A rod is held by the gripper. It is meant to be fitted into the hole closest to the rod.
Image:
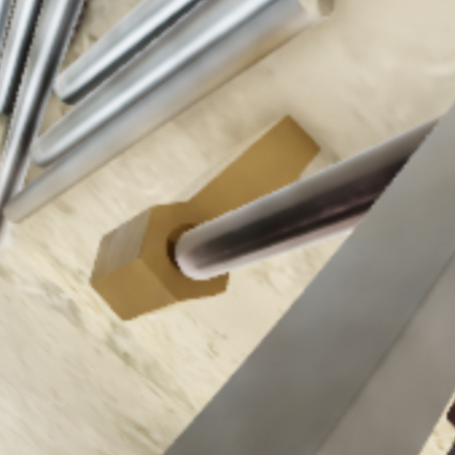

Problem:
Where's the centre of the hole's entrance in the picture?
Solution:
(190, 248)
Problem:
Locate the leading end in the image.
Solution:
(196, 254)
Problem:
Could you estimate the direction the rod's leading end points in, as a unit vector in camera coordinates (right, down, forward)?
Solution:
[-0.51, 0.32, 0.80]
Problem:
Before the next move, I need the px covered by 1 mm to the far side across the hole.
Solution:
3.4
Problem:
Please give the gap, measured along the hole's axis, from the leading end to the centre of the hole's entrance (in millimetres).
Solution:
8 mm
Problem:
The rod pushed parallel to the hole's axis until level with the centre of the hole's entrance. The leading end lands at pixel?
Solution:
(182, 261)
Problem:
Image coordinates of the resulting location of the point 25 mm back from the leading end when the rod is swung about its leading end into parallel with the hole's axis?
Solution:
(250, 230)
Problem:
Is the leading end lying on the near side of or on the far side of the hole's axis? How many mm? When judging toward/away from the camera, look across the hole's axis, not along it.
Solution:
Near side, 3 mm
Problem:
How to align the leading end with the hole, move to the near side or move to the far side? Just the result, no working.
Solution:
Far side
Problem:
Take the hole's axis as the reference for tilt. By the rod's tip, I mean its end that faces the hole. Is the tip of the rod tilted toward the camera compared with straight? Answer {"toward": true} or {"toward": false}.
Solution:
{"toward": false}
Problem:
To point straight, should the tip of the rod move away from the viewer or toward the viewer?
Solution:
toward
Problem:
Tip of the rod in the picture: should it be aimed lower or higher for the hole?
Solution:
lower
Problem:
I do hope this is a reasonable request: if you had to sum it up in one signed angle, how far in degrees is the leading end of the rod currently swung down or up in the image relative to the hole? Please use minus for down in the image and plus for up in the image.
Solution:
+2°
